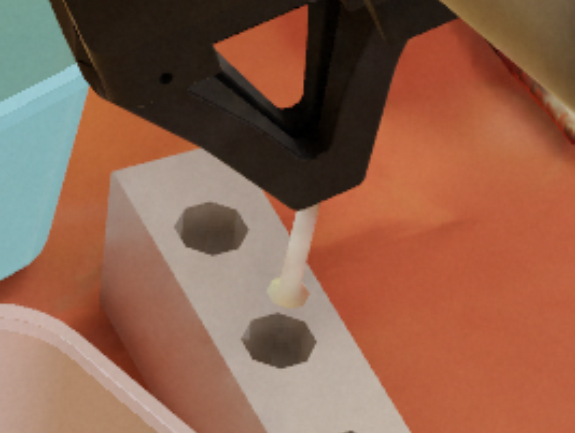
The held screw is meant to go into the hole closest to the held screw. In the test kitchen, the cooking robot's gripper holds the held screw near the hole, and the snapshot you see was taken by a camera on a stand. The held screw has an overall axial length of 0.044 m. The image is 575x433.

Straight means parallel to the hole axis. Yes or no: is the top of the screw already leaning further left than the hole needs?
no

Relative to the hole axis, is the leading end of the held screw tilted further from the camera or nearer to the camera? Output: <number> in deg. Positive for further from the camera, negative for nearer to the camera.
-6

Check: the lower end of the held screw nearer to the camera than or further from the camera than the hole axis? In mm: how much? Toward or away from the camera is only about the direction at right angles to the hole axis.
Nearer, 2.5 mm

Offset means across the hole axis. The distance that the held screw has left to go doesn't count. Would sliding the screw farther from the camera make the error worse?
No
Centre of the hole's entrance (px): (278, 340)
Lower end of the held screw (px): (286, 297)
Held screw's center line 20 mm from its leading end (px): (306, 217)
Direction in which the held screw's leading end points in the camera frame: [-0.17, 0.73, 0.66]
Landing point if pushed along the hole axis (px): (279, 350)
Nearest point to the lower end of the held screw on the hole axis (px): (285, 287)
